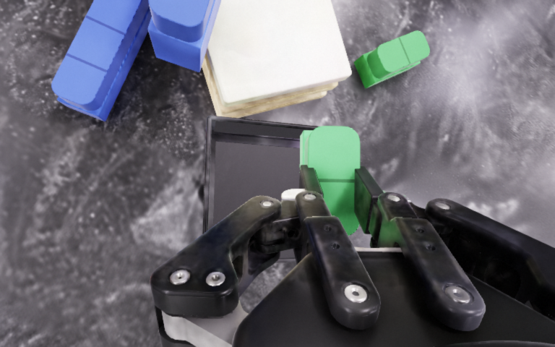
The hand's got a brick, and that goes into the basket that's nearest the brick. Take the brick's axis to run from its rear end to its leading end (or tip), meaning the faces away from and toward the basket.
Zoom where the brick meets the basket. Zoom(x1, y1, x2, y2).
zoom(200, 50, 490, 340)
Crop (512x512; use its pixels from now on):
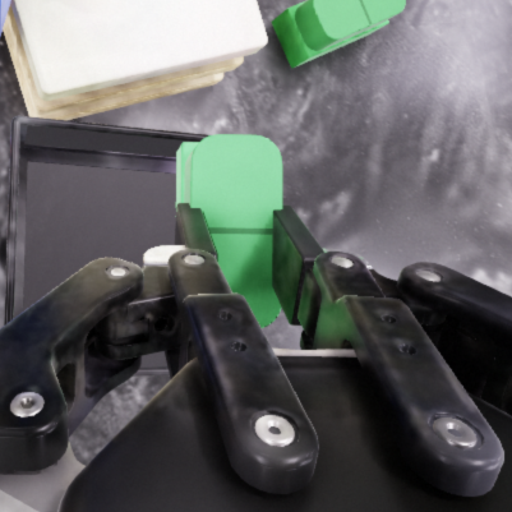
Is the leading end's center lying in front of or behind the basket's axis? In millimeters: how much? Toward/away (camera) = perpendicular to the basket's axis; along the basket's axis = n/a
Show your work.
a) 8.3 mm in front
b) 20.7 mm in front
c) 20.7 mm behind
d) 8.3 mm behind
Leading end at [216, 233], basket at [138, 250]
Gap along the axis ≈ 36.9 mm
Pushed straight in, it lands at [182, 236]
Its miss has a component of 44.8 px away from the viewer
Scale that way ≈ 2.16 px/mm
Offset = 44.8 / 2.16 = 20.7 mm
So: c
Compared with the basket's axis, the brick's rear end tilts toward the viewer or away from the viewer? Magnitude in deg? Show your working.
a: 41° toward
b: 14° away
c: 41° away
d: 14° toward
Leading end at [216, 233]
30 mm back along its center line: [232, 231]
If it were straight, that would be at [253, 230]
The difference has a component of 20.4 px toward the viewer
At about 2.82 px/mm, that's 20.4 / 2.82 = 7.2 mm
Its rear end leans asin(7.2 / 30) = 14° that way, so its leading end points away from the viewer
So: d
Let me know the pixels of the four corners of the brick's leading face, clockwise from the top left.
[176, 151], [256, 152], [256, 317], [174, 316]
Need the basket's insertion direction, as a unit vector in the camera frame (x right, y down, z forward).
[-0.26, 0.06, 0.96]
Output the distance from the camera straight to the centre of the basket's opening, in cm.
22.9 cm
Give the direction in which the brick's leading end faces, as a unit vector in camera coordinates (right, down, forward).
[-0.02, 0.05, 1.00]
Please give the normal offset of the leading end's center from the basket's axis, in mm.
21.5
